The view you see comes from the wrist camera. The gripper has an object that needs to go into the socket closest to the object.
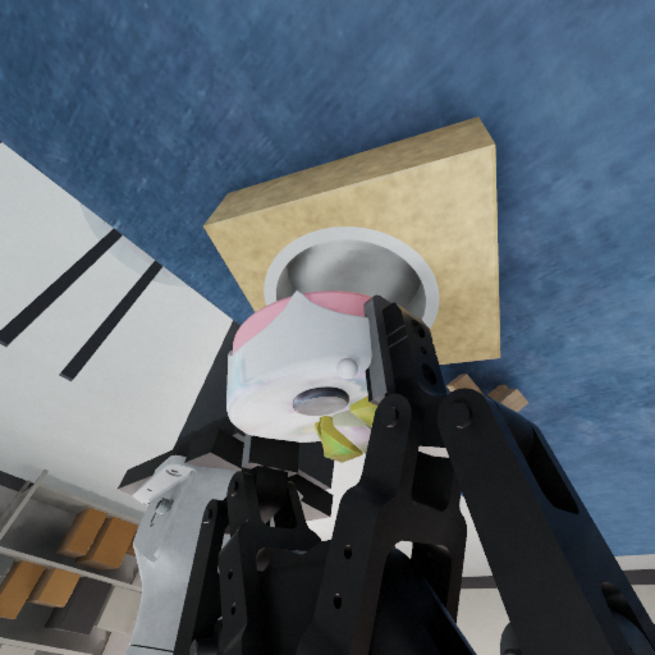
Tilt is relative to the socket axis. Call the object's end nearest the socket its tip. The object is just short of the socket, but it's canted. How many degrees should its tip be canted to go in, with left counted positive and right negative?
-16°
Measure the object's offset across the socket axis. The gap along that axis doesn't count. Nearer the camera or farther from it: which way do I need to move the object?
Farther from it.
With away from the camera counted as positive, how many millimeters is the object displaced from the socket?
-6.8 mm
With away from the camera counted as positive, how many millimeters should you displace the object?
6.8 mm
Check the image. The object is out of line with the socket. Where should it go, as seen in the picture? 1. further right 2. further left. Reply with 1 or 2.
1
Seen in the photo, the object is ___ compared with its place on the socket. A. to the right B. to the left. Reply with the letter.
B
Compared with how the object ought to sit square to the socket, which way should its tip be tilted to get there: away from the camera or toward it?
Away from the camera
